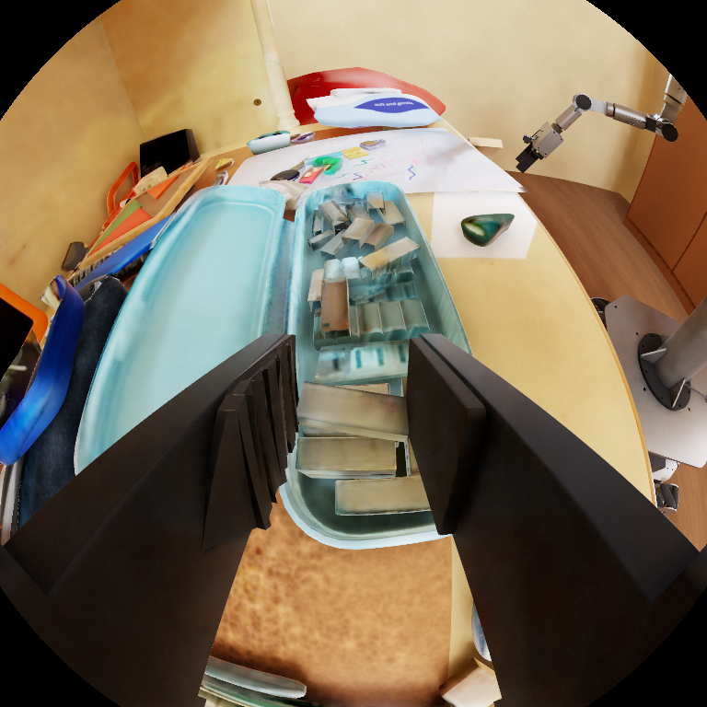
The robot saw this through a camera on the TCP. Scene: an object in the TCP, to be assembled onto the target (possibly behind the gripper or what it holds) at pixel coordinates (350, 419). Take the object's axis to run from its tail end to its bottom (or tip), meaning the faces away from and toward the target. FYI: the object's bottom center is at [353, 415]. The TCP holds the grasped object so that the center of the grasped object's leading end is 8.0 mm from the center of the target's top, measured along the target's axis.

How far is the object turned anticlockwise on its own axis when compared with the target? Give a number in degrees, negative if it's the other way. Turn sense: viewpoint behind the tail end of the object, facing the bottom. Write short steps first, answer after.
Across its bottom, its midline runs from [302, 406] to [406, 423]
Matched to the target, that would run from [301, 414] to [406, 415]
So it's rolled about 9° clockwise
Answer: -9
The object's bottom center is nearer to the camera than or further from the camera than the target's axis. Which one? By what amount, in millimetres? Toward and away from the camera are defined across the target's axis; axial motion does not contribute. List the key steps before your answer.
Bottom at [353, 415], target at [350, 419]
Gap along the axis ≈ 8.0 mm
Pushed straight on, it lands at [356, 423]
Its miss has a component of 6.4 px nearer to the camera
Scale that way ≈ 2.78 px/mm
Offset = 6.4 / 2.78 = 2.3 mm
Answer: Nearer, 2.3 mm
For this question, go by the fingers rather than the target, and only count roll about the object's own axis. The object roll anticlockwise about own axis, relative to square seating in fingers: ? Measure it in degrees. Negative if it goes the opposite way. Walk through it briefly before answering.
Across its bottom, its midline runs from [302, 406] to [406, 423]
Square in the fingers, that would run from [301, 415] to [406, 415]
So it's rolled about 10° clockwise
Answer: -10
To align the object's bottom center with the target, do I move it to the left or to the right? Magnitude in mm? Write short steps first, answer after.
Bottom at [353, 415], target at [350, 419]
Gap along the axis ≈ 8.0 mm
Pushed straight on, it lands at [356, 423]
Its miss has a component of 4.5 px to the right
Scale that way ≈ 2.98 px/mm
Offset = 4.5 / 2.98 = 1.5 mm
Answer: Left, 1.5 mm
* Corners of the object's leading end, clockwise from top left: [307, 390], [408, 406], [404, 442], [297, 424]
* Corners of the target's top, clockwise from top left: [304, 404], [398, 401], [400, 434], [301, 436]
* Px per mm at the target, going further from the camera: 2.8
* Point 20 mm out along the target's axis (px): [341, 395]
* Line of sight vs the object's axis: 22°
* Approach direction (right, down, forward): [0.12, 0.53, 0.84]
